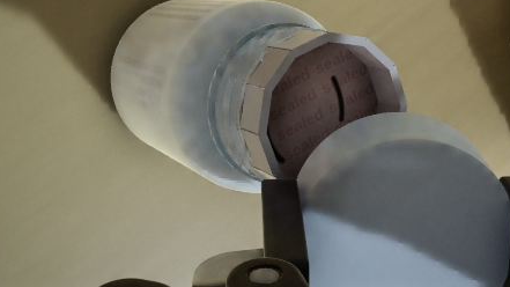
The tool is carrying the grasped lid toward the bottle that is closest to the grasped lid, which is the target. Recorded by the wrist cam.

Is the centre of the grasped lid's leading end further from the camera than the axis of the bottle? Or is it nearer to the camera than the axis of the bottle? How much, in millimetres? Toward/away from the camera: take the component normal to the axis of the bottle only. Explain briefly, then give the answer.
Leading end at [393, 209], bottle at [336, 118]
Gap along the axis ≈ 11.2 mm
Pushed straight on, it lands at [364, 197]
Its miss has a component of 52.4 px further from the camera
Scale that way ≈ 3.72 px/mm
Offset = 52.4 / 3.72 = 14.1 mm
Answer: 14.1 mm further

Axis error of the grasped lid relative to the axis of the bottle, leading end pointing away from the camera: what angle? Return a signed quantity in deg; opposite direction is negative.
+21

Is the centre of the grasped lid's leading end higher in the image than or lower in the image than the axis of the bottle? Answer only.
Lower

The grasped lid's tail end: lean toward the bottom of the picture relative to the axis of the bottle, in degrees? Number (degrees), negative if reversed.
+18

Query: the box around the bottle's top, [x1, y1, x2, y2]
[258, 32, 407, 202]

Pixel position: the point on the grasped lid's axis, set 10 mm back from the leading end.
[400, 229]

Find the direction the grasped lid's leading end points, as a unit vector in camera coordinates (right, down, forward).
[-0.02, -0.27, 0.96]

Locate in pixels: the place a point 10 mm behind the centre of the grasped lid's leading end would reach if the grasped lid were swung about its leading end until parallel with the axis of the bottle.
[421, 221]
